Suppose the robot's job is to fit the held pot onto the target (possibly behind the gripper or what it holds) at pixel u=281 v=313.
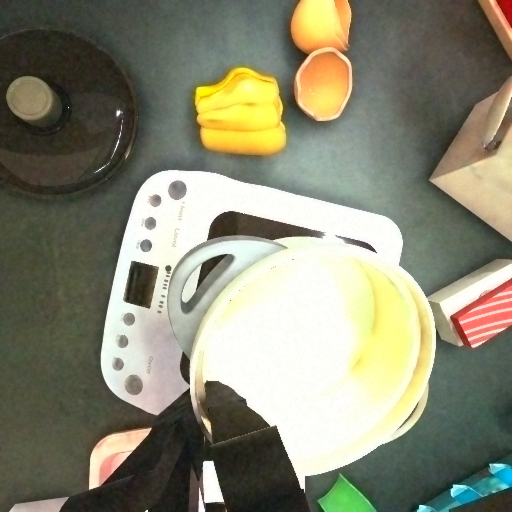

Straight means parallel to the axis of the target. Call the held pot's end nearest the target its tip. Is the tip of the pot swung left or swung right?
It's swung left.
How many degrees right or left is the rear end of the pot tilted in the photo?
6° right.
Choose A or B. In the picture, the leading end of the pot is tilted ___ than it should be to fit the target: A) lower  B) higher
B
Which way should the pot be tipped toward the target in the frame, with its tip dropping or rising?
dropping
